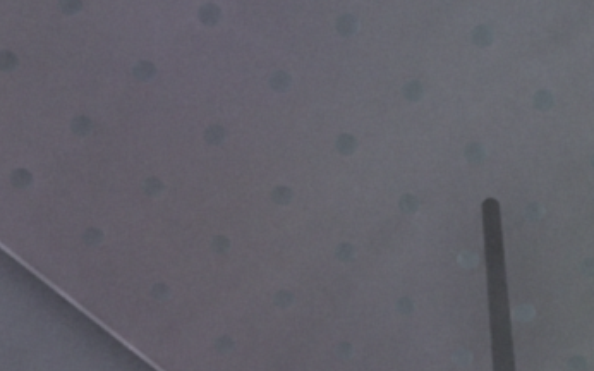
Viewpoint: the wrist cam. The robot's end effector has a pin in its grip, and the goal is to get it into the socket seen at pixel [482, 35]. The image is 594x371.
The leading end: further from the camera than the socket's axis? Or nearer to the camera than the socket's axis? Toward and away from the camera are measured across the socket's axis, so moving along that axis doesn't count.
further
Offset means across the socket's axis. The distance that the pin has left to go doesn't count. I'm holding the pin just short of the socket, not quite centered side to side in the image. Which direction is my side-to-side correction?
Leftward.
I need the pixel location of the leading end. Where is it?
[490, 202]
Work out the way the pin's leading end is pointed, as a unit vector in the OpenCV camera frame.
[-0.09, -0.45, 0.89]
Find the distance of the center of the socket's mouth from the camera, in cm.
12.6 cm
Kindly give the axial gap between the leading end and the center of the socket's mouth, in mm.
20.6
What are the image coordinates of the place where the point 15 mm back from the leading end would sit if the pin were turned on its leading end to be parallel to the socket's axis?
[490, 291]
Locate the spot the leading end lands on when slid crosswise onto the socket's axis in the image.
[481, 118]
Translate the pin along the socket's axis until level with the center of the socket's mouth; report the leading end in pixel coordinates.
[490, 110]
